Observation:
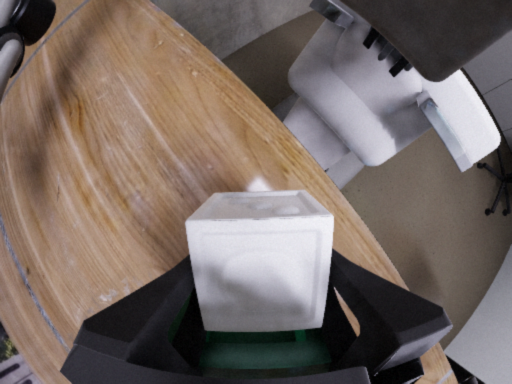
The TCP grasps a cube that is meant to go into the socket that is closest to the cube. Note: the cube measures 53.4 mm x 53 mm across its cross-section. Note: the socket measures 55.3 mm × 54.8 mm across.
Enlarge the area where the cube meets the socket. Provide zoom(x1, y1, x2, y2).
zoom(140, 124, 400, 384)
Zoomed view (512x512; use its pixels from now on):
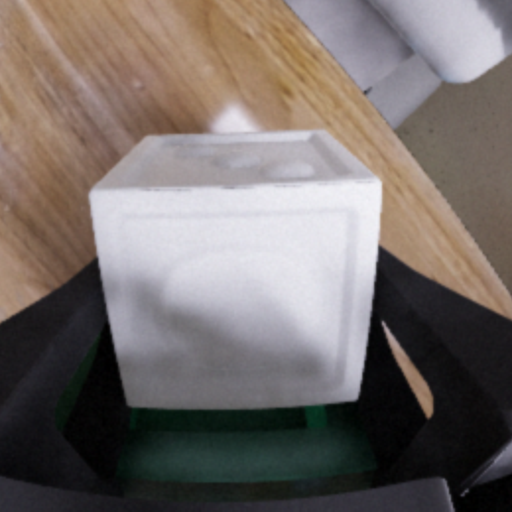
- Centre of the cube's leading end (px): (241, 342)
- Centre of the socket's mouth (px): (214, 351)
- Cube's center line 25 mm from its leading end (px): (239, 263)
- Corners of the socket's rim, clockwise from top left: (136, 291), (300, 287), (328, 426), (97, 426)
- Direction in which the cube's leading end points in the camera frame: [0.04, 0.98, 0.18]
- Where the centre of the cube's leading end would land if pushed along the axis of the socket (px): (242, 351)
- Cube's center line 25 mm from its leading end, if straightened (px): (239, 270)
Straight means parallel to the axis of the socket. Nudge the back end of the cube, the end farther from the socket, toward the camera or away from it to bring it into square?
Toward the camera
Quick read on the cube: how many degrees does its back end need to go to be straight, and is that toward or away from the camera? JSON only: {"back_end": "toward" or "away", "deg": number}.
{"back_end": "toward", "deg": 8}
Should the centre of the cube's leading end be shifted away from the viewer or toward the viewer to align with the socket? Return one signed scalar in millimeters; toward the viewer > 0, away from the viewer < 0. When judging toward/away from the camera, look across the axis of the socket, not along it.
-1
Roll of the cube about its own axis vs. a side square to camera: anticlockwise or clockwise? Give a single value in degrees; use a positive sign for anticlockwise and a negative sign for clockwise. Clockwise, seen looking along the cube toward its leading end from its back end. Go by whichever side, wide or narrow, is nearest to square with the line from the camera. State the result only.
-1
